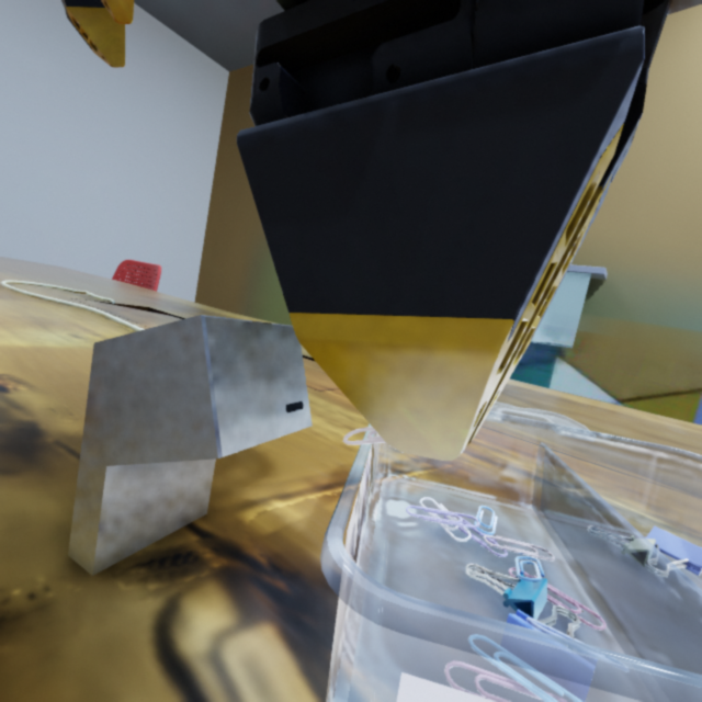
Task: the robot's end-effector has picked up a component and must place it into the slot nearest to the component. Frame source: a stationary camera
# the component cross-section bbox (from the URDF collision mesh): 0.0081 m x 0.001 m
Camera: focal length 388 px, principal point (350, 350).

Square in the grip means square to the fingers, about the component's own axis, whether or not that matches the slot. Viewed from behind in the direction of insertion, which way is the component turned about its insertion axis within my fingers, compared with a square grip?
Anticlockwise

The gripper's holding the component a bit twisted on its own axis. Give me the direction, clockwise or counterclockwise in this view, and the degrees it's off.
Counterclockwise, 14°

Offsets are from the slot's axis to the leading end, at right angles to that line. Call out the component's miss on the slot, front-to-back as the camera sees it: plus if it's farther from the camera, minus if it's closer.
-4.9 mm

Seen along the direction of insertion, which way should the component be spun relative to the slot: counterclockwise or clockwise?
It should be spun clockwise.

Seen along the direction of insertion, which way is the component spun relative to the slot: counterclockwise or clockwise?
It's spun counterclockwise.

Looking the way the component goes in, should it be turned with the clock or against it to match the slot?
With it

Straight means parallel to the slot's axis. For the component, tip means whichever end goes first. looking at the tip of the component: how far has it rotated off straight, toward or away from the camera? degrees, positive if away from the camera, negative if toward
+5°

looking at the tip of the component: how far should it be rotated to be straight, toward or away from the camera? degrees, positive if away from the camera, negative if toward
-5°

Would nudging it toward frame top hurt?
No

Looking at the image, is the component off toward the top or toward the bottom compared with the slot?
It's off toward the bottom of the image.

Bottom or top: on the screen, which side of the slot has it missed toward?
bottom
